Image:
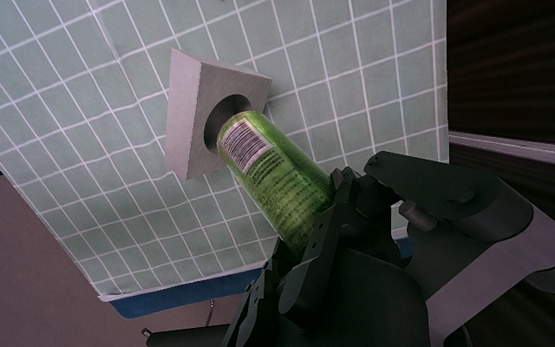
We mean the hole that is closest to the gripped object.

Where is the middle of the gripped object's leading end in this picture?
(241, 135)
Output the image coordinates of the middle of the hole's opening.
(230, 126)
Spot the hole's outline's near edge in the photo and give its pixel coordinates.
(210, 113)
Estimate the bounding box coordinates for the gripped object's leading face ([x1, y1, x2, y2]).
[215, 110, 264, 157]
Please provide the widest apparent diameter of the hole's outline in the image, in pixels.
65 px
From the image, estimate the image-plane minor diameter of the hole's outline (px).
42 px
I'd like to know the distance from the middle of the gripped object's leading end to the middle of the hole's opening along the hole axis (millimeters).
8.4 mm
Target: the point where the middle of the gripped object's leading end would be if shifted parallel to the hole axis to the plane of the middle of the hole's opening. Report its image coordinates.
(235, 131)
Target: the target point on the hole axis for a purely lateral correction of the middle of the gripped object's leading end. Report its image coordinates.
(237, 130)
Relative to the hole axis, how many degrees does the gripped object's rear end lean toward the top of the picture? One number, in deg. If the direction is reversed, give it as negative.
-12
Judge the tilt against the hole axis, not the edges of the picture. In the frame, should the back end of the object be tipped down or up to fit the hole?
up
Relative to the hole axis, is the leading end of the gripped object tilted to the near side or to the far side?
far side
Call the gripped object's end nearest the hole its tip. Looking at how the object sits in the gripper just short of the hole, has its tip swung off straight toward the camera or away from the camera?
Its tip has swung 11° away from the camera.
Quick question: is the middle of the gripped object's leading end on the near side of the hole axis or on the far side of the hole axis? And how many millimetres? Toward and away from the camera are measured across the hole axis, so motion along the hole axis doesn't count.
far side, 10.5 mm
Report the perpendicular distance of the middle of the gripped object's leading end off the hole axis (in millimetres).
10.5 mm
